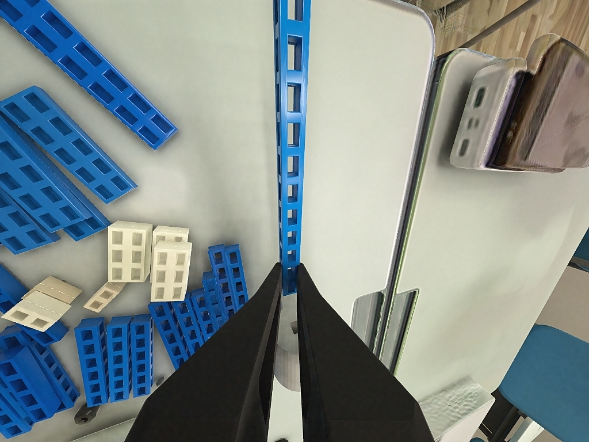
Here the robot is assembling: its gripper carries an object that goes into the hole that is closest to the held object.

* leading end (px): (289, 289)
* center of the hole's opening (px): (299, 325)
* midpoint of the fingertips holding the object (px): (289, 270)
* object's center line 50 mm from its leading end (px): (289, 218)
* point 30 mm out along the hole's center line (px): (300, 289)
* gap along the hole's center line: 29.7 mm
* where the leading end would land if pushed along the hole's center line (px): (289, 326)
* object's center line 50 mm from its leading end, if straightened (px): (289, 211)
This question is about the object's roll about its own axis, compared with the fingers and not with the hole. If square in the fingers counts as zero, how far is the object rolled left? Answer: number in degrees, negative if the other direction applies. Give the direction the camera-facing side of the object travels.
-19
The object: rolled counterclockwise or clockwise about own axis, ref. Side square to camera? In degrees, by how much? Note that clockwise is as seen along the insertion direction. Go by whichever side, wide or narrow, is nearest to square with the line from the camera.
counterclockwise, 18°
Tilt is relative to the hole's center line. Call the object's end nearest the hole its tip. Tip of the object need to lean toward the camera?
Yes
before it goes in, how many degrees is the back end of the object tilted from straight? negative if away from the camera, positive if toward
+10°
